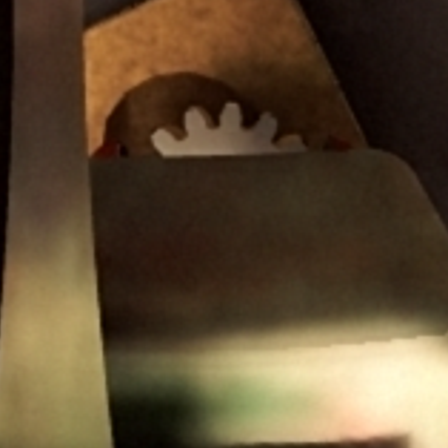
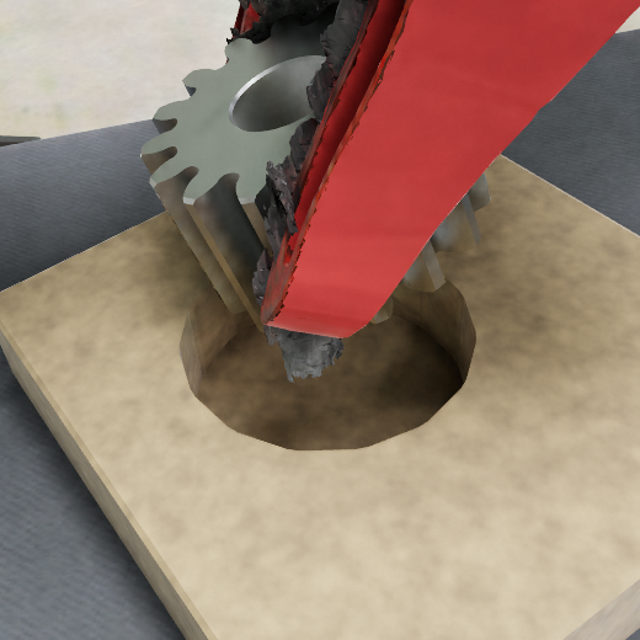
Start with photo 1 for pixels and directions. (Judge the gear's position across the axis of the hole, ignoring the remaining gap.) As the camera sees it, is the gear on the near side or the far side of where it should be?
the far side
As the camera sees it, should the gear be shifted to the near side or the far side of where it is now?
the near side
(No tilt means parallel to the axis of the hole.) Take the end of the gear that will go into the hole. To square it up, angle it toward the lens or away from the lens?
Toward the lens
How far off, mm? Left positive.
-12.4 mm
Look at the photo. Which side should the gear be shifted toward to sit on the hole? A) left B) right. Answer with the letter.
A
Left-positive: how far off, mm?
-12.4 mm
